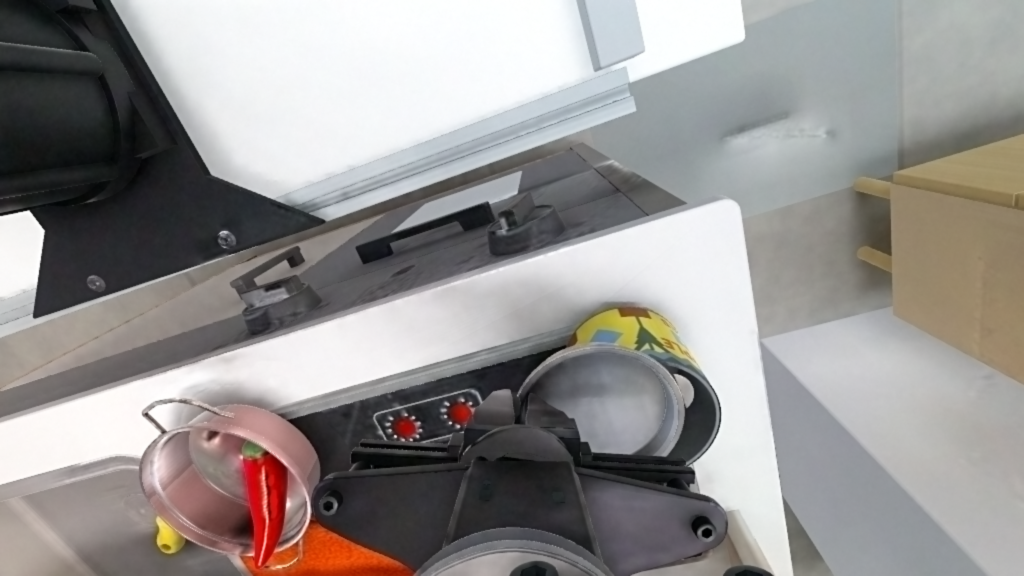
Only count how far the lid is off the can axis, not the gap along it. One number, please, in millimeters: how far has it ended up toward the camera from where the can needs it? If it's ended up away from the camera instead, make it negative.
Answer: +22 mm

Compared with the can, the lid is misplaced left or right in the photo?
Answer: Left

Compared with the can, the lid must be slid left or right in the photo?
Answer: Right

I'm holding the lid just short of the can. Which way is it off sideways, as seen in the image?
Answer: Left.
